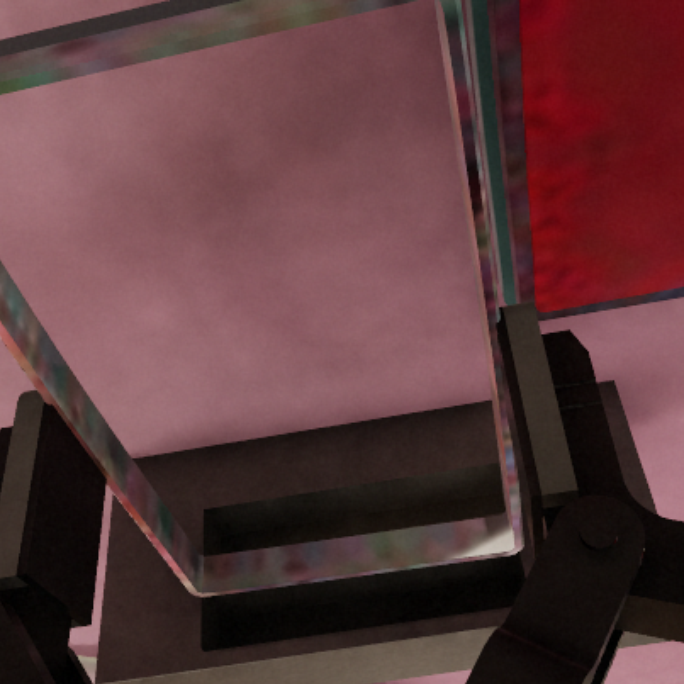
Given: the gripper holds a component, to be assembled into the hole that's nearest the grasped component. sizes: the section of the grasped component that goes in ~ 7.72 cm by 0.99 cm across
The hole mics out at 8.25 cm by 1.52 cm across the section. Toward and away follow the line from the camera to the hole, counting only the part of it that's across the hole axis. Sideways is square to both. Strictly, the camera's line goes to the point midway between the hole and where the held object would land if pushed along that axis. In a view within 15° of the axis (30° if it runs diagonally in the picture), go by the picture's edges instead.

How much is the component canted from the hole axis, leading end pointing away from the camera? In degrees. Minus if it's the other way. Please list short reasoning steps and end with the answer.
Leading end at [354, 559]
50 mm back along its center line: [309, 423]
If it were straight, that would be at [309, 441]
The difference has a component of 17.6 px farther from the camera
At about 4.36 px/mm, that's 17.6 / 4.36 = 4.0 mm
Its tail end leans asin(4.0 / 50) = 5° that way, so its leading end points closer to the camera
Answer: -5
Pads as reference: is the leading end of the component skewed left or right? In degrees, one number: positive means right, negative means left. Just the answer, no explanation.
-2
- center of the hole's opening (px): [360, 599]
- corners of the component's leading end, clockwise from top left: [196, 562], [514, 518], [522, 556], [193, 600]
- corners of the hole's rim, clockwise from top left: [201, 595], [519, 547], [531, 603], [200, 652]
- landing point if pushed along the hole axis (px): [369, 597]
